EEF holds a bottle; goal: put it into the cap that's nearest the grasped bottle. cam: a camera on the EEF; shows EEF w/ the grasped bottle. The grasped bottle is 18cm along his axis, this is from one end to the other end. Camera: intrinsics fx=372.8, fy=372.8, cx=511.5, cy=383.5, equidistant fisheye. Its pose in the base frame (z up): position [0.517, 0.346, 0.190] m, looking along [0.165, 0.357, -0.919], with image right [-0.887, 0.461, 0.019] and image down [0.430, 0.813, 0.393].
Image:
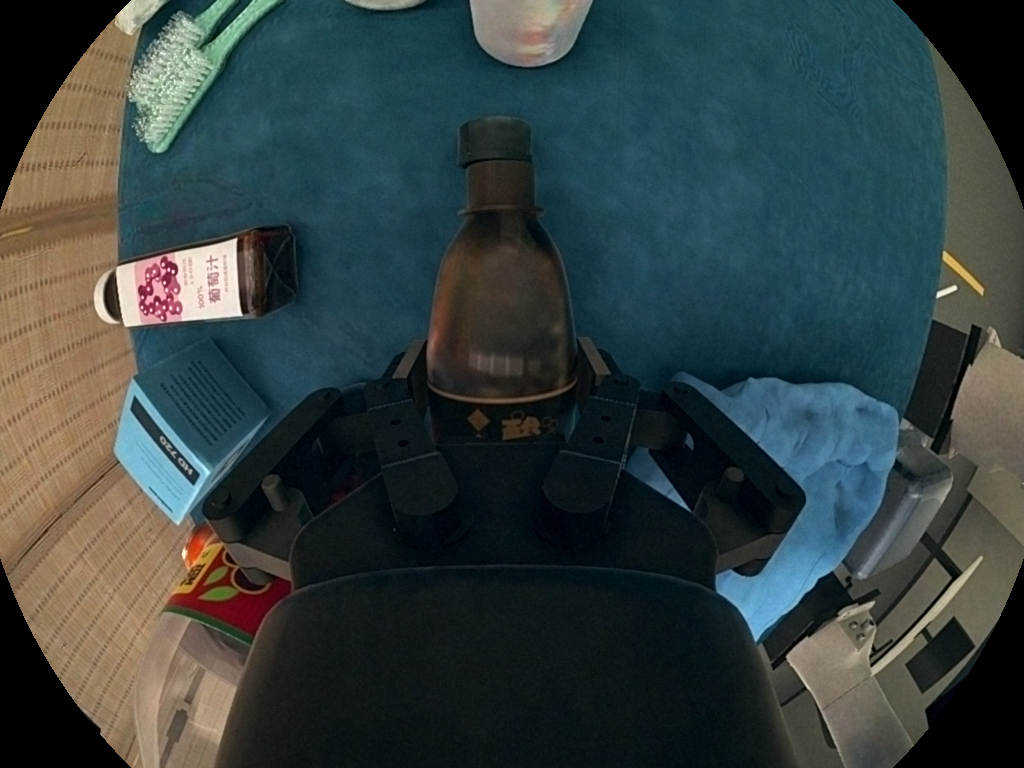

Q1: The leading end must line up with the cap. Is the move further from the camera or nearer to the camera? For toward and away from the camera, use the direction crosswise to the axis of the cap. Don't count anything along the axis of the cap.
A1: Further
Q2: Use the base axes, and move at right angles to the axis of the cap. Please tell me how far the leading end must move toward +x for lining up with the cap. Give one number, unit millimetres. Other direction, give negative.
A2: 2.3
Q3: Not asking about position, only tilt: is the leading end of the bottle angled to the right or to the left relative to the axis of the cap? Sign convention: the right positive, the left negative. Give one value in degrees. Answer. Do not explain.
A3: 0
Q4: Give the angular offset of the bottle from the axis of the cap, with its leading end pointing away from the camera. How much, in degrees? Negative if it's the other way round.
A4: 4
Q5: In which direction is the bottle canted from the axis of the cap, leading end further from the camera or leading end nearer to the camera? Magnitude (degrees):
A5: Further, 4°
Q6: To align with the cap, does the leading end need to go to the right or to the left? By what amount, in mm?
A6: Left, 2.2 mm
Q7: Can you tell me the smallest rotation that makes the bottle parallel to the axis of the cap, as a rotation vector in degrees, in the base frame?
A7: [-4, 2, 0]
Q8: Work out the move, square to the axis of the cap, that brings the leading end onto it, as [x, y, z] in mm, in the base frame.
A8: [2.3, -1.0, -18.2]
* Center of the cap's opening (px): (495, 165)
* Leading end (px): (500, 168)
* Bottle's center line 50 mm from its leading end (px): (502, 299)
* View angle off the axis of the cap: 79°
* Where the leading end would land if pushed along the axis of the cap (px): (500, 156)
